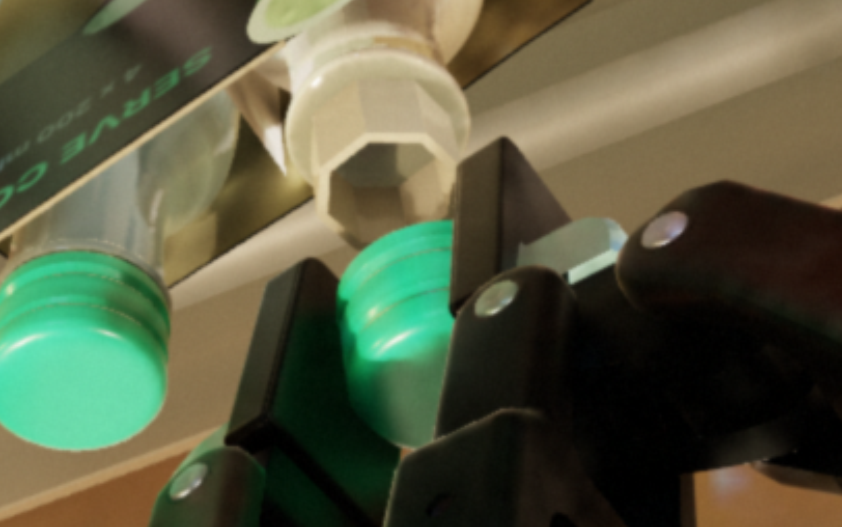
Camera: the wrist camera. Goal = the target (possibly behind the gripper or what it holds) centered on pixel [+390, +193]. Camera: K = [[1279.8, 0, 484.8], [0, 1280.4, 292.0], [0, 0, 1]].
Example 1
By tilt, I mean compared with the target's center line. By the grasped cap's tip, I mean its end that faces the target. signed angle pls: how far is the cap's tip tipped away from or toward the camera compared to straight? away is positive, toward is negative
-5°
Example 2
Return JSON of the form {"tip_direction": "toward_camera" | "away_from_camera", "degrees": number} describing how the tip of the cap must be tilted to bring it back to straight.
{"tip_direction": "away_from_camera", "degrees": 5}
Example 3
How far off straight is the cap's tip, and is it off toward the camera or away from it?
5°, toward the camera
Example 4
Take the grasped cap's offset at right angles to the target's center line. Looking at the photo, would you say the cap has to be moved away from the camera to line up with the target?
No
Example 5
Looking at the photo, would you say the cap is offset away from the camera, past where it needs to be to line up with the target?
Yes
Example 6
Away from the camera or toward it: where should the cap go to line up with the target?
Toward it
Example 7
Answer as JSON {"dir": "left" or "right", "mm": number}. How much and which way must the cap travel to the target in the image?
{"dir": "left", "mm": 3.1}
